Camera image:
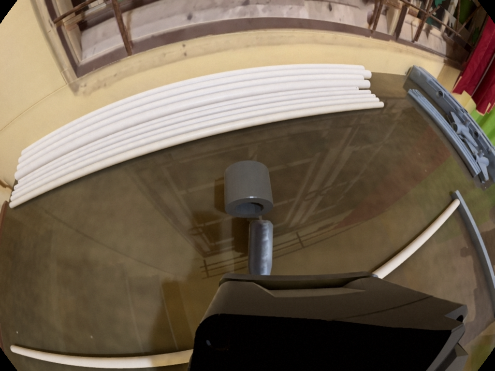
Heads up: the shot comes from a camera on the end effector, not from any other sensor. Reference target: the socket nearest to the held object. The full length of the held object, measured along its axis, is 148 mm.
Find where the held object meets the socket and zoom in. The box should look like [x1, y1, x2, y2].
[220, 190, 340, 310]
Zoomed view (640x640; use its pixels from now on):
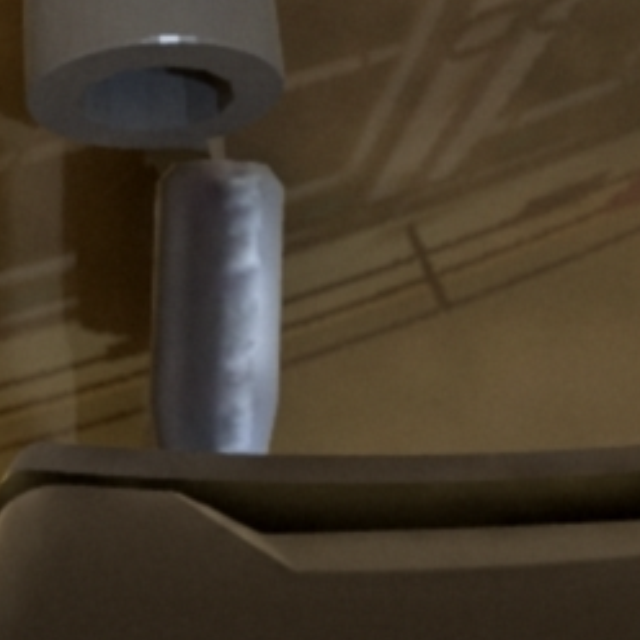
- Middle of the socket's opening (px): [156, 100]
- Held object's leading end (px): [220, 166]
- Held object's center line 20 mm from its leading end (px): [217, 314]
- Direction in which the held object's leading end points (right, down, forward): [0.03, -0.95, 0.30]
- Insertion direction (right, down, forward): [-0.07, -0.86, 0.51]
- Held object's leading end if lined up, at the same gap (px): [160, 160]
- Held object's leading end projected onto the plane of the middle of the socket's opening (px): [214, 107]
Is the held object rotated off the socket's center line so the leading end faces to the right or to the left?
Right
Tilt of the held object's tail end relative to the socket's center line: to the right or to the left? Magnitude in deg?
Left, 6°
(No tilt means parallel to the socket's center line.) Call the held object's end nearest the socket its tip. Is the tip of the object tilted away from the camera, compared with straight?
No
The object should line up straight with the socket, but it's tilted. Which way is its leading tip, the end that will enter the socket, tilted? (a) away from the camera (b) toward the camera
b
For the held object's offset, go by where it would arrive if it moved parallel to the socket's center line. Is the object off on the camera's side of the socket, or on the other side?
the other side
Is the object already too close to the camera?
No
